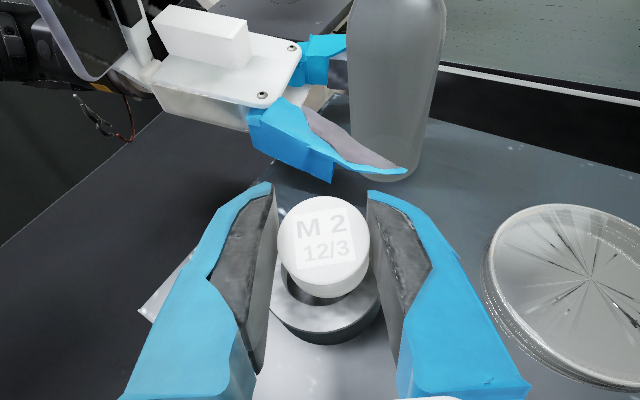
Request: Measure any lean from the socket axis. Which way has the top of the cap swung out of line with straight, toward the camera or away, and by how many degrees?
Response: Toward the camera, 9°

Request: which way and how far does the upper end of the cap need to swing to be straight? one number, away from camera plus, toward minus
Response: +9°

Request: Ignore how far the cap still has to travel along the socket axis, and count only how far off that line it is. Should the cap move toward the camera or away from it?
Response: away

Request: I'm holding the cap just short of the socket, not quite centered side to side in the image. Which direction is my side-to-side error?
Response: Rightward.

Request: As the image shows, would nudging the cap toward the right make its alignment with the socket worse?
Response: Yes
